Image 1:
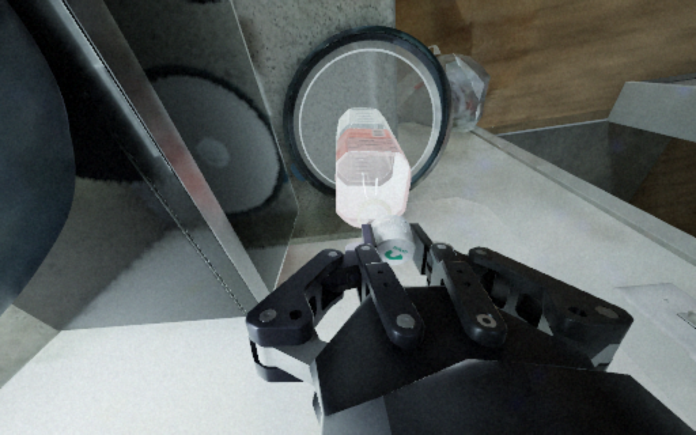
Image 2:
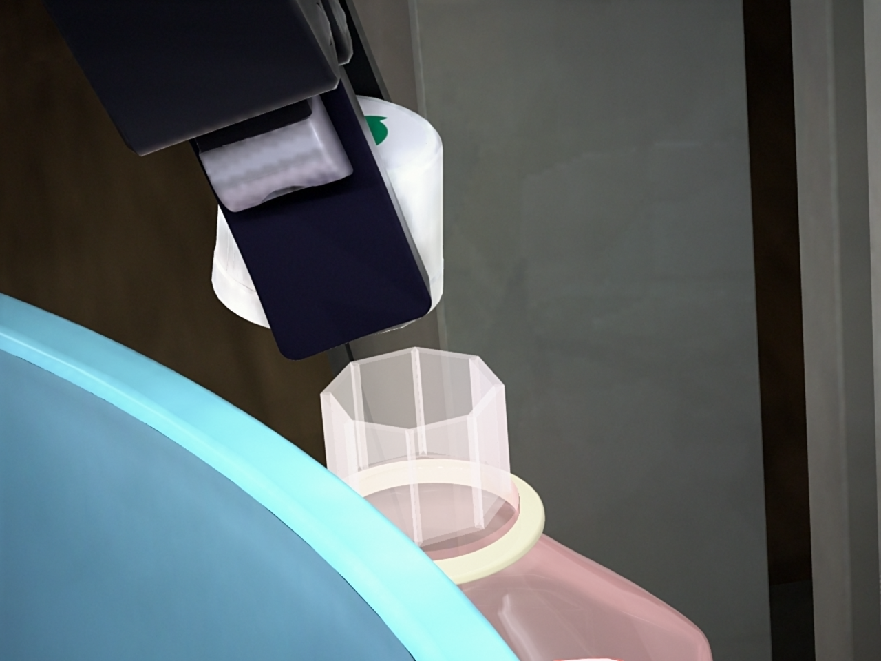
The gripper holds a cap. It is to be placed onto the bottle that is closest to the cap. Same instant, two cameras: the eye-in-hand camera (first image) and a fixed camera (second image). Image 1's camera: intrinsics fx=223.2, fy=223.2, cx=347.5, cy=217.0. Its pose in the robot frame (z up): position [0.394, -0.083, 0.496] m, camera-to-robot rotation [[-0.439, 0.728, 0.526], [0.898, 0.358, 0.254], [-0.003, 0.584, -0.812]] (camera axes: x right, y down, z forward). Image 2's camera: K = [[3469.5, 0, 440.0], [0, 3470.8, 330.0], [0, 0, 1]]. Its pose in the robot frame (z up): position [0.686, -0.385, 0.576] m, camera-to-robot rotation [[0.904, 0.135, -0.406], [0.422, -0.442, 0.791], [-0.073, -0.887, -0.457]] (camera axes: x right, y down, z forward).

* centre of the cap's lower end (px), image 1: [388, 229]
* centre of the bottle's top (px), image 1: [376, 229]
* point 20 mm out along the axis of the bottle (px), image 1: [379, 245]
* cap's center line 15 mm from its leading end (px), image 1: [391, 244]
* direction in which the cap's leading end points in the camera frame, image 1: [0.00, -0.67, 0.74]
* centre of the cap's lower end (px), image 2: [327, 288]
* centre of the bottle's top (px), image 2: [412, 388]
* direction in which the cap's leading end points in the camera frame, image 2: [-0.04, 0.89, 0.45]
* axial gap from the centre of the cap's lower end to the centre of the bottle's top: 13.1 mm
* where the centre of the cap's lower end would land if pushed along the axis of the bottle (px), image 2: [335, 371]
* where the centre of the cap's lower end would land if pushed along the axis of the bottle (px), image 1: [386, 219]
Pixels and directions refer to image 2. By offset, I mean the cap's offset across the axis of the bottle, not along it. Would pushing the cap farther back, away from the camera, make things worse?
Yes
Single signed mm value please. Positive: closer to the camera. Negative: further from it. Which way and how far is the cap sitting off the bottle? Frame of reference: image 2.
-7.1
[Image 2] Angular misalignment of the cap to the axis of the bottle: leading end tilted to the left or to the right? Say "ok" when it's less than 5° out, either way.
left
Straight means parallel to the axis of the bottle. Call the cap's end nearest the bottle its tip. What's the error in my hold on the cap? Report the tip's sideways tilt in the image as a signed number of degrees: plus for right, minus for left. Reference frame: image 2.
-6°
